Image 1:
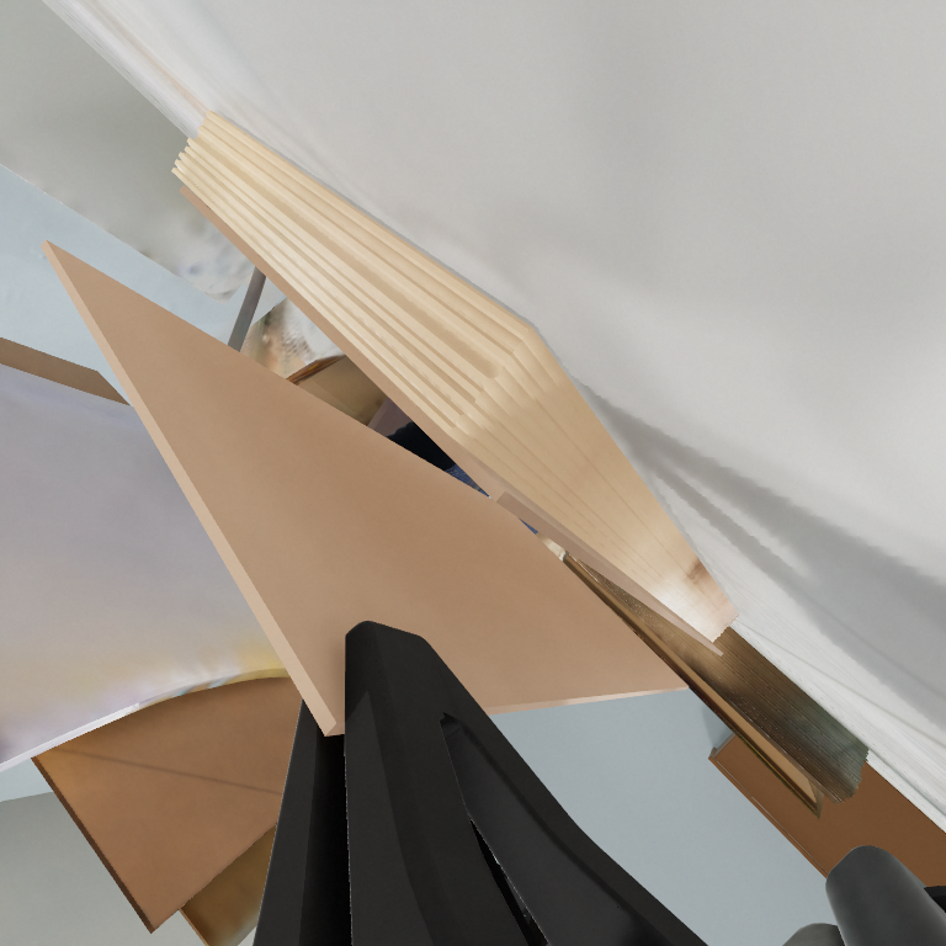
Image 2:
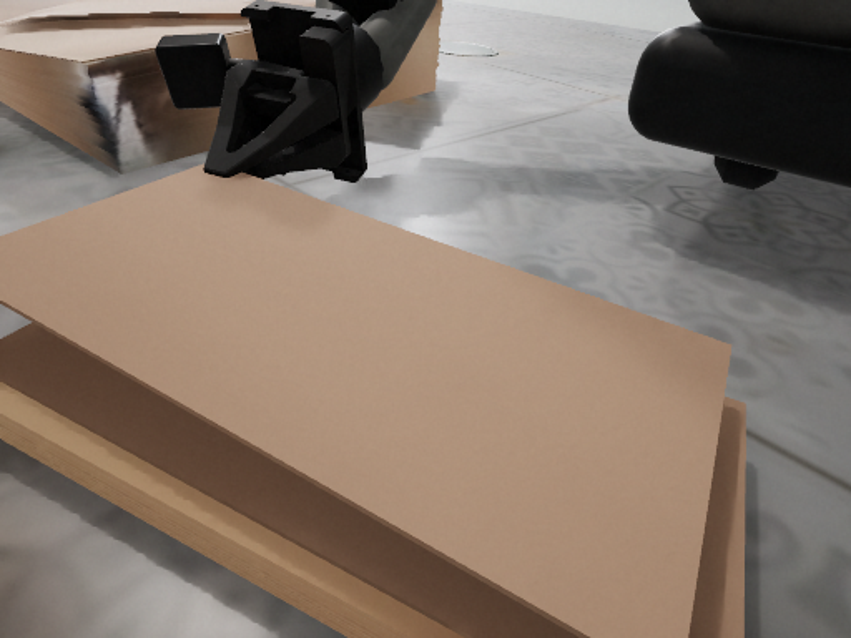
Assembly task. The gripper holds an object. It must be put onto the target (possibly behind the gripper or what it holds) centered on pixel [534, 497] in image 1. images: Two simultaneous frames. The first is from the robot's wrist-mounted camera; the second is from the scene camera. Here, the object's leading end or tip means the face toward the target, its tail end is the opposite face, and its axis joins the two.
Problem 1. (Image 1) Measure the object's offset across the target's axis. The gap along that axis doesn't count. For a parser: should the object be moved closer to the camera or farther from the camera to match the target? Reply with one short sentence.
It should be moved farther from the camera.
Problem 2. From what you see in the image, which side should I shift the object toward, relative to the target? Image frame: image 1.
The right
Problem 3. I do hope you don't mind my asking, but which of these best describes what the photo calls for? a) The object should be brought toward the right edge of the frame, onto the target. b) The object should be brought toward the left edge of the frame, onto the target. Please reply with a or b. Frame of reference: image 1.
a
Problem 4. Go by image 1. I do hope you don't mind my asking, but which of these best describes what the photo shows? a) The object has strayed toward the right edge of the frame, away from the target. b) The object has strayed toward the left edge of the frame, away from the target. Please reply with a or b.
b
